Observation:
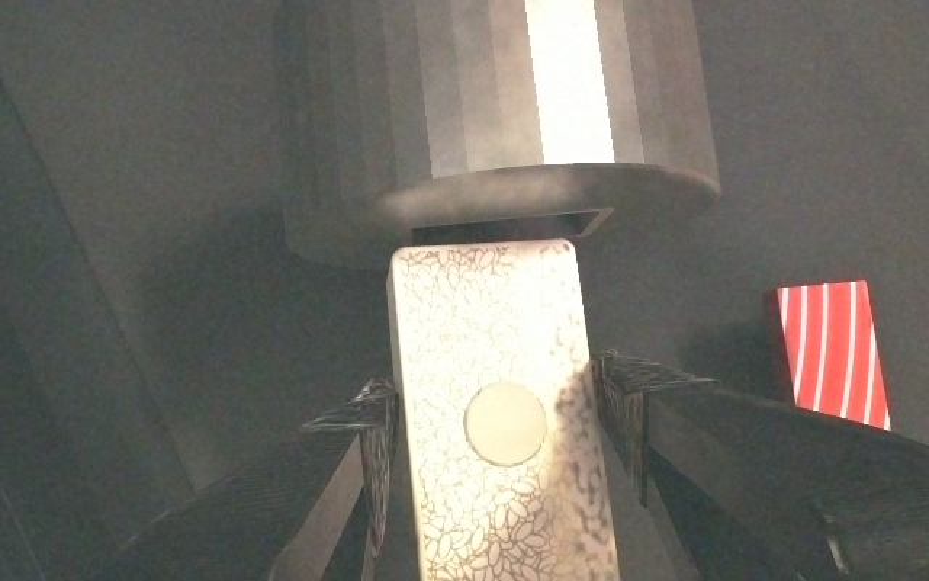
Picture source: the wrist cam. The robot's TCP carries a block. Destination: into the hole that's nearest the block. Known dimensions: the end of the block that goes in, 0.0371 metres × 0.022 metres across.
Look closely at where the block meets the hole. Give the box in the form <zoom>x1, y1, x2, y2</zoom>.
<zoom>190, 91, 680, 581</zoom>
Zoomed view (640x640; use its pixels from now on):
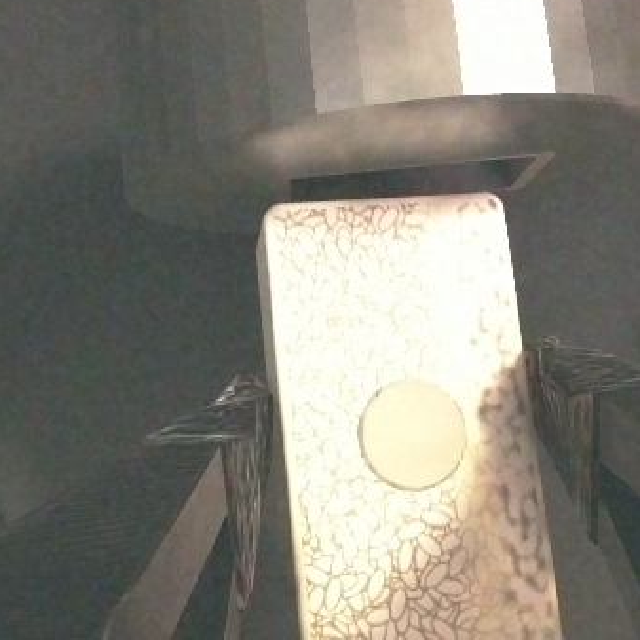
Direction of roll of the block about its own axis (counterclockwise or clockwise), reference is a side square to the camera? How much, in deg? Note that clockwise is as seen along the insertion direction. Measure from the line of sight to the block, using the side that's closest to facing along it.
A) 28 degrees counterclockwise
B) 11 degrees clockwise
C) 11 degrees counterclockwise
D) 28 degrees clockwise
B
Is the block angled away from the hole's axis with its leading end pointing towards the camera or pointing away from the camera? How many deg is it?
Away, 5 degrees
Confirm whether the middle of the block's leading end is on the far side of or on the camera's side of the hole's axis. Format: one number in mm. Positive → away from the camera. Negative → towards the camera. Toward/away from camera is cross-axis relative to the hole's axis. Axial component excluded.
-5.5
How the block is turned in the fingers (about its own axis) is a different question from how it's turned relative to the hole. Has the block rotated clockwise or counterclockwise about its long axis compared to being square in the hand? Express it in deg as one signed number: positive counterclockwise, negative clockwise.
-9
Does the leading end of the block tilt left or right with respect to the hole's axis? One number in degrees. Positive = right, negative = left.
0
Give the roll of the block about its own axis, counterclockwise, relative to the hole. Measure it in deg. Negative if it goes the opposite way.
-7
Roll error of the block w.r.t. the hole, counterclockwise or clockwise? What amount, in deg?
Clockwise, 7 degrees
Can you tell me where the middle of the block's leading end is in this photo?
(373, 215)
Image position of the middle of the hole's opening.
(407, 183)
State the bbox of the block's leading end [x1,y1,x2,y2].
[256, 188, 501, 239]
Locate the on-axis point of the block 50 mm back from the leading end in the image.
(408, 535)
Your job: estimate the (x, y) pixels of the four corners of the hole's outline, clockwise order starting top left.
(287, 178), (538, 155), (509, 188), (292, 208)
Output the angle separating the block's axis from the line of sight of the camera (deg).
75 degrees
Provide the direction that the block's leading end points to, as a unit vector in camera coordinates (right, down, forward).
[-0.10, -0.97, 0.22]
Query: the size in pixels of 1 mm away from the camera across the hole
1.2
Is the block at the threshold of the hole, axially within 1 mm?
No
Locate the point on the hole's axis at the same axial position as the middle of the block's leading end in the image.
(410, 217)
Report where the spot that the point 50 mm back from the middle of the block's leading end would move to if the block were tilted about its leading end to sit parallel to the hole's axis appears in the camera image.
(407, 532)
